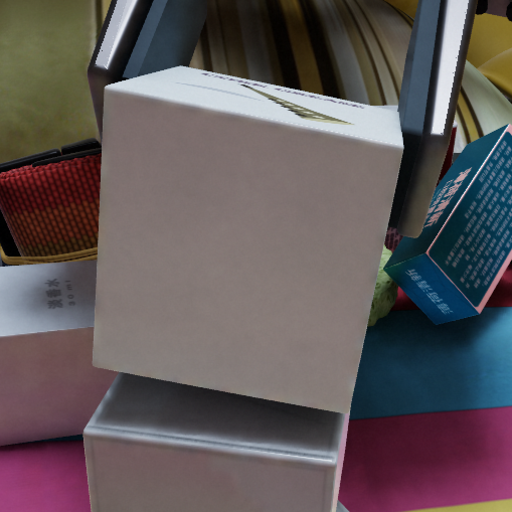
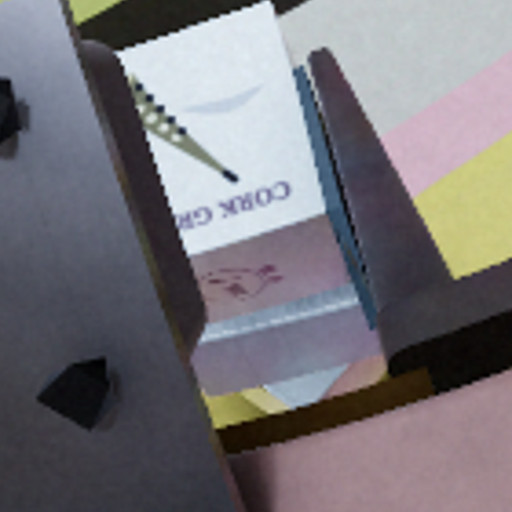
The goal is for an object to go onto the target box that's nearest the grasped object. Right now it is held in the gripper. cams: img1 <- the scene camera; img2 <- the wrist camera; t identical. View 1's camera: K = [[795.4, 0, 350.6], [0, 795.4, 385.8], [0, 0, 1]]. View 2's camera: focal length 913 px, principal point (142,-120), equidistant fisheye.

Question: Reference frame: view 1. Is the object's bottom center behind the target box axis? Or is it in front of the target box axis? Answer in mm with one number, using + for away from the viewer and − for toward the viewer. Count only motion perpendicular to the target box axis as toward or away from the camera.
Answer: 0.5
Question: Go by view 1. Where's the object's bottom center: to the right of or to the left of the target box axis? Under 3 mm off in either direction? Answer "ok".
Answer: ok
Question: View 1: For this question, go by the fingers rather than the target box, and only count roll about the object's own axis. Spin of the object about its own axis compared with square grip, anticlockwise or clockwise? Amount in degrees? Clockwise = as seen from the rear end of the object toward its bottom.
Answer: 0°
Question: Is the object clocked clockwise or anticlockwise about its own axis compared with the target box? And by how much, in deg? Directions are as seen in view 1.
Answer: 1° anticlockwise
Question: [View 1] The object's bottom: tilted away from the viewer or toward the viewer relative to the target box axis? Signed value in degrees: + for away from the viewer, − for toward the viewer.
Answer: -7
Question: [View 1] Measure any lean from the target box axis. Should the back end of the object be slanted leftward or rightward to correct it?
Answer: It should be slanted leftward.
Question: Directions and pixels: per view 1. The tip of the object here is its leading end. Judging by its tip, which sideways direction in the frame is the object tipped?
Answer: Left
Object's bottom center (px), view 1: (242,341)
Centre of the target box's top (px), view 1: (239,368)
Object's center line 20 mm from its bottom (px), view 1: (257,228)
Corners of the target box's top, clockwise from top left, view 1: (161,296), (361,319), (341,463), (78,431)
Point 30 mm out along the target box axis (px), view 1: (240,204)
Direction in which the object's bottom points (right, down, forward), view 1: [-0.18, 0.88, 0.44]
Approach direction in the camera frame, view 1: [-0.09, 0.83, 0.55]
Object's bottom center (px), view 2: (242,217)
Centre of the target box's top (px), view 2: (249,226)
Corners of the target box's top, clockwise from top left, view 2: (139,160), (321,111), (377,297), (165,350)
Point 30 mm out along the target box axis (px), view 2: (217,146)
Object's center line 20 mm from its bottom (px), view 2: (214,179)
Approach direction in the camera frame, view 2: [0.27, 0.75, 0.61]
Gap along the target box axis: 5.2 mm
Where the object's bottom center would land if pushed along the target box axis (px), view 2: (247,229)
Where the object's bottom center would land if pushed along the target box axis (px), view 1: (242,366)
